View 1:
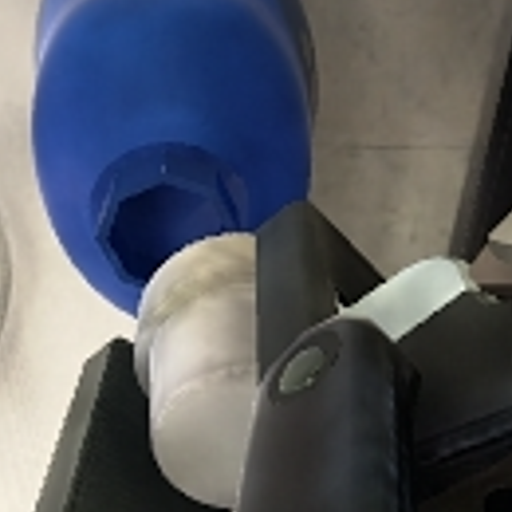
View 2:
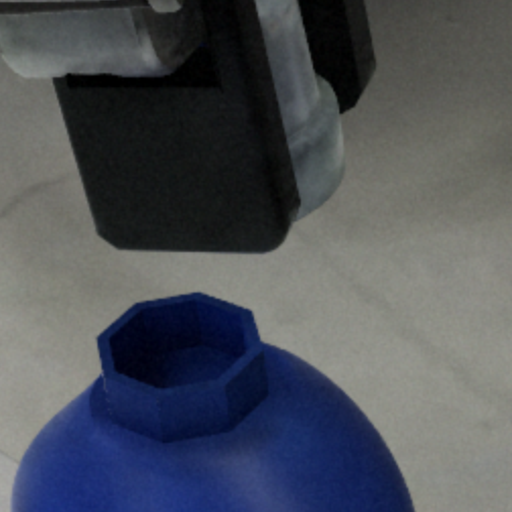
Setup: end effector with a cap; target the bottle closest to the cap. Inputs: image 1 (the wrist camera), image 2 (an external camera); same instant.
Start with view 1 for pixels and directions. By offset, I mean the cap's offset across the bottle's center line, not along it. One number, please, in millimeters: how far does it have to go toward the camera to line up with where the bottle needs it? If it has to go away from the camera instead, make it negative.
+0.9 mm

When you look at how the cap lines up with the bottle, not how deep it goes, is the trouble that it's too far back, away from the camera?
Yes

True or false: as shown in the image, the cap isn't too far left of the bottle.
True
